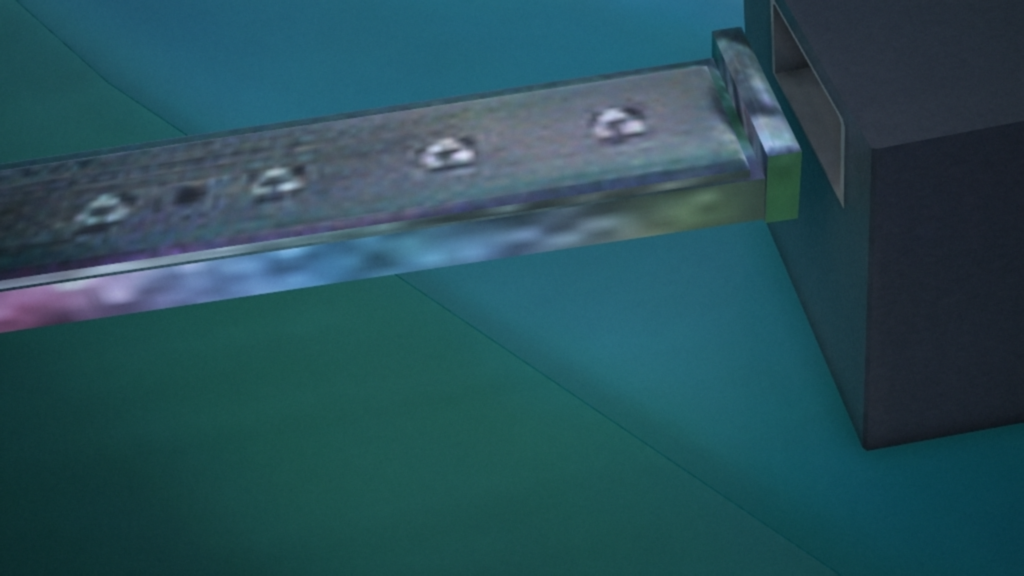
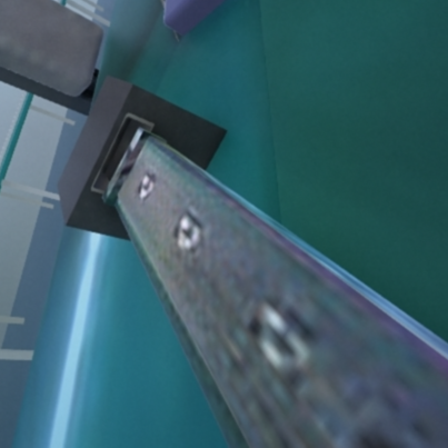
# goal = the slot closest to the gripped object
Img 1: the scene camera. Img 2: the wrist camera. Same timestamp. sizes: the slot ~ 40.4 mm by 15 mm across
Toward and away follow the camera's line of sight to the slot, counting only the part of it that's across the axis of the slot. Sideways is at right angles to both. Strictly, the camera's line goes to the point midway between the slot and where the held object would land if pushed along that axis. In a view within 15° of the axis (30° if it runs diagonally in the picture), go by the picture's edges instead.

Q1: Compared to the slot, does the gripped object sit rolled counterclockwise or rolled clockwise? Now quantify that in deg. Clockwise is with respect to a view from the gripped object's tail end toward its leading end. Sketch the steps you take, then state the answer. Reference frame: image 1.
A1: Across its leading end, its midline runs from (767, 149) to (769, 81)
Matched to the slot, that would run from (767, 150) to (769, 80)
So it's rolled about 2° clockwise
Final answer: clockwise, 2°
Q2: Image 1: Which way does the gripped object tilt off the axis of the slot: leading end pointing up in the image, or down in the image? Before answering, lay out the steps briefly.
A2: Leading end at (768, 116)
50 mm back along its center line: (482, 158)
If it were straight, that would be at (484, 170)
The difference has a component of 12.2 px up in the image
At about 5.78 px/mm, that's 12.2 / 5.78 = 2.1 mm
Its tail end leans asin(2.1 / 50) = 2° that way, so its leading end points down in the image
Final answer: down
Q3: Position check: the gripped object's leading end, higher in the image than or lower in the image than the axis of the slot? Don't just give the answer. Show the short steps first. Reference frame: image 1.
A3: Leading end at (768, 116), slot at (804, 94)
Gap along the axis ≈ 5.9 mm
Pushed straight in, it lands at (802, 109)
Its miss has a component of 14.0 px down in the image
Scale that way ≈ 5.87 px/mm
Offset = 14.0 / 5.87 = 2.4 mm
Final answer: lower
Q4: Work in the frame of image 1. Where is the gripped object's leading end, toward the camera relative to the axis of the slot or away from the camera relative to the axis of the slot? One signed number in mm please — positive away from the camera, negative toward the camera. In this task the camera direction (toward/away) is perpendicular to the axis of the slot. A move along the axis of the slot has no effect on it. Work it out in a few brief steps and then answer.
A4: Image 1: leading end at (768, 116), slot at (804, 94)
Image 2: leading end at (131, 167), slot at (122, 157)
Let g be the gap along the axis, d the offset away from image 1's camera, and s the offset downward in image 1
s ≈ 2.4 mm
In image 1 it looks 6.6 mm out along the axis: 0.97 g + 0.22 d = 6.6
In image 2 it looks 6.8 mm out along the axis: 0.51 g + 0.75 d + 0.43 s = 6.8
Solving: g = 6.0 mm, d = 3.6 mm
Final answer: 3.6
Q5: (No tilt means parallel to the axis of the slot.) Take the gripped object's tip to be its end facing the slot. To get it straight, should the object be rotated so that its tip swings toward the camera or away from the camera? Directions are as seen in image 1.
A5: Toward the camera
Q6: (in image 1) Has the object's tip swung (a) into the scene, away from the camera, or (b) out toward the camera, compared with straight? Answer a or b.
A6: a
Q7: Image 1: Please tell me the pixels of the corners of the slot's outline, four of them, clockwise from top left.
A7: (772, 1), (841, 120), (840, 198), (775, 74)
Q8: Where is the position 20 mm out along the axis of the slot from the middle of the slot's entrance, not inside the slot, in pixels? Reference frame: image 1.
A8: (688, 117)
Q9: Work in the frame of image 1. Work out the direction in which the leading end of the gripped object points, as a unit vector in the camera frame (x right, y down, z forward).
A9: [0.99, -0.15, 0.00]
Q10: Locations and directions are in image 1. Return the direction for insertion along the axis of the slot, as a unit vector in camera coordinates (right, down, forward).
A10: [0.98, -0.18, -0.04]
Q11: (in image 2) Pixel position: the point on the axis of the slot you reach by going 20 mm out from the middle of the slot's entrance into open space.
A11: (137, 175)
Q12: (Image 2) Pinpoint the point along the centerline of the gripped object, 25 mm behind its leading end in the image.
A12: (151, 193)
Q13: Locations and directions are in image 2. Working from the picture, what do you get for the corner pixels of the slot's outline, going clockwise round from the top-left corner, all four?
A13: (126, 116), (151, 126), (117, 194), (92, 187)
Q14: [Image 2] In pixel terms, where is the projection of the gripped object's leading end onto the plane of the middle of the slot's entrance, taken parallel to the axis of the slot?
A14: (127, 162)
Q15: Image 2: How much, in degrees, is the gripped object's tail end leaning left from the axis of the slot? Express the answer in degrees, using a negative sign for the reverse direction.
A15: 1
